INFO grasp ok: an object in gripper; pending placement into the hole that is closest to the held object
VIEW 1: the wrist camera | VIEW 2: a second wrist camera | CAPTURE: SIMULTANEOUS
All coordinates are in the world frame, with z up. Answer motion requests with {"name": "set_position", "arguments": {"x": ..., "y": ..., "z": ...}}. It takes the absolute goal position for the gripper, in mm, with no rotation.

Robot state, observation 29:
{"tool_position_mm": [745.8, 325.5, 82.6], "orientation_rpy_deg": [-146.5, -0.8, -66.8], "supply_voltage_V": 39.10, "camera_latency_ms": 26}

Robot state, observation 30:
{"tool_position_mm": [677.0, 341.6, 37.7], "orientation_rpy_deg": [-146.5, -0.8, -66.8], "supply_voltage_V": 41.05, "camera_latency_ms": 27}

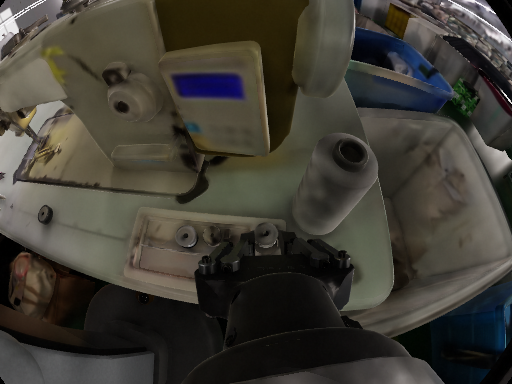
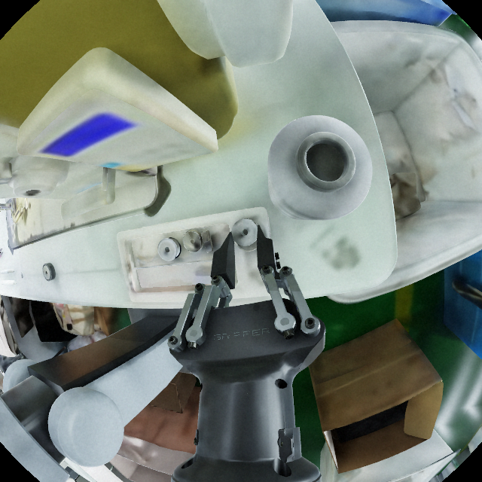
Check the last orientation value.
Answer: [-146.5, -0.8, -66.8]
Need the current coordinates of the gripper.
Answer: [677.0, 341.6, 37.7]
